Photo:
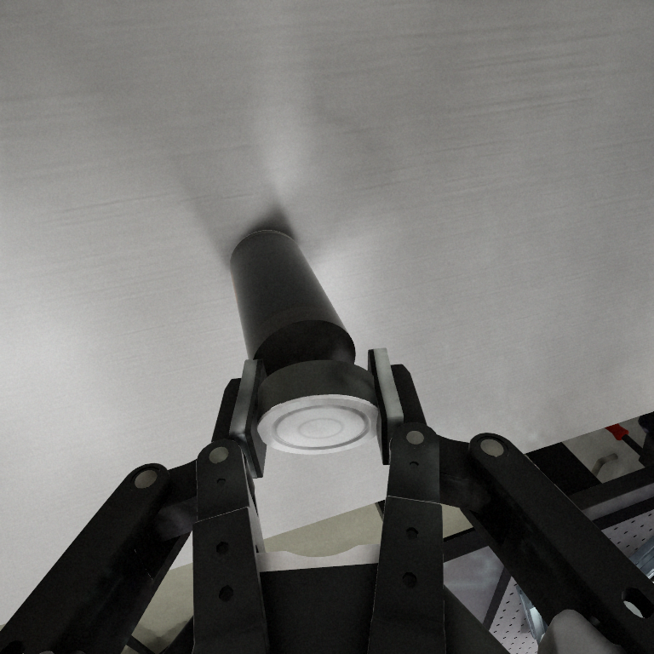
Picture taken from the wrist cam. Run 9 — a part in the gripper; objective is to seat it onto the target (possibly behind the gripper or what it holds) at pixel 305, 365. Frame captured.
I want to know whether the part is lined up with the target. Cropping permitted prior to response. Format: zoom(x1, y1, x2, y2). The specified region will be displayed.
zoom(180, 260, 410, 490)
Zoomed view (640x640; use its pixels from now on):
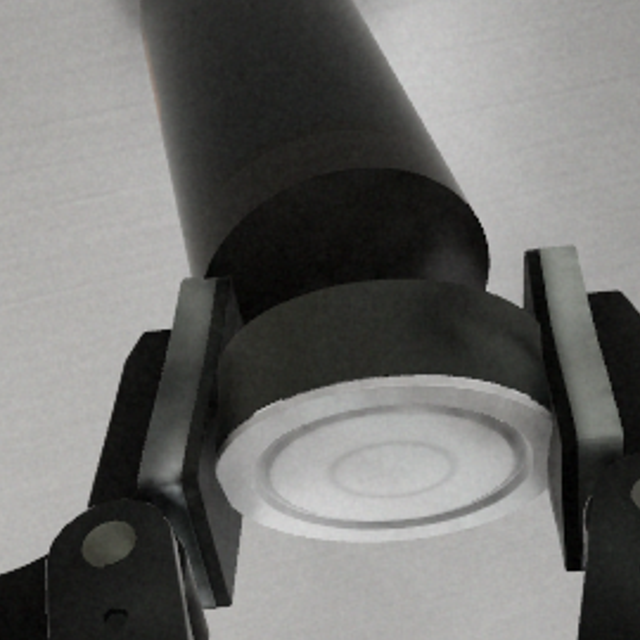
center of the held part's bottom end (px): (385, 373)
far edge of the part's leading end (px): (422, 444)
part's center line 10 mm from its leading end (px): (391, 449)
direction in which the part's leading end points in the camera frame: [-0.08, -0.77, 0.63]
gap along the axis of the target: 18.0 mm
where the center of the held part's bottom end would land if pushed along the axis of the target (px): (350, 283)
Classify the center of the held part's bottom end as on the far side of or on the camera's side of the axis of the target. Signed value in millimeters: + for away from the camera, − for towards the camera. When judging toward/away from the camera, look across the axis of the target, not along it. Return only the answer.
-1.5
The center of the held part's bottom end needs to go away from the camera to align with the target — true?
yes
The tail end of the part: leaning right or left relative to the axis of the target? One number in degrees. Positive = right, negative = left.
-15
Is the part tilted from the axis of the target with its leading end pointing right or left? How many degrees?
right, 15°
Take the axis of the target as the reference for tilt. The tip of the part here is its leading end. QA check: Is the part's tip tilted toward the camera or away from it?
The tip is tilted 13° toward the camera.
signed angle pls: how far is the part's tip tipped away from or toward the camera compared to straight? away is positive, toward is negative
-13°
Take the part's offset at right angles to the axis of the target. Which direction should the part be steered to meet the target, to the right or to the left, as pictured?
It should be steered to the left.
